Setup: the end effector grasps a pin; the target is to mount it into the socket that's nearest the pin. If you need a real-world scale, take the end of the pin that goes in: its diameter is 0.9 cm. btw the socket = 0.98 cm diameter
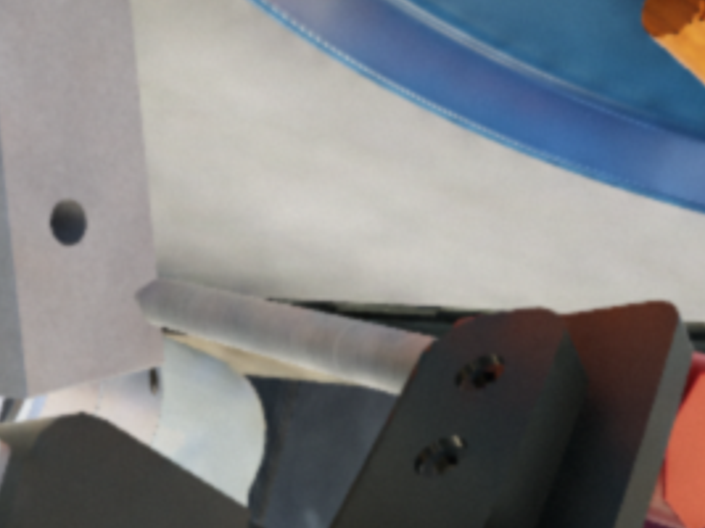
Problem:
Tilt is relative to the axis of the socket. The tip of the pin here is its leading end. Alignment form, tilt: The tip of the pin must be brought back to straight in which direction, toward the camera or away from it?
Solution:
The tip must be brought back 16° toward the camera.

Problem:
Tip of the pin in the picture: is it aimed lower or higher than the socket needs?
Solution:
higher

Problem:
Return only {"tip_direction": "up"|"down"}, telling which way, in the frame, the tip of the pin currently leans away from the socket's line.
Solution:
{"tip_direction": "up"}

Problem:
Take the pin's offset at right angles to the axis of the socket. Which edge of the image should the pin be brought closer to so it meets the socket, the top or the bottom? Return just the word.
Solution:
top

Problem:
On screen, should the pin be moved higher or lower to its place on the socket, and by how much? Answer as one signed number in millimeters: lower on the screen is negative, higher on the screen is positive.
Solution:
+15.0 mm
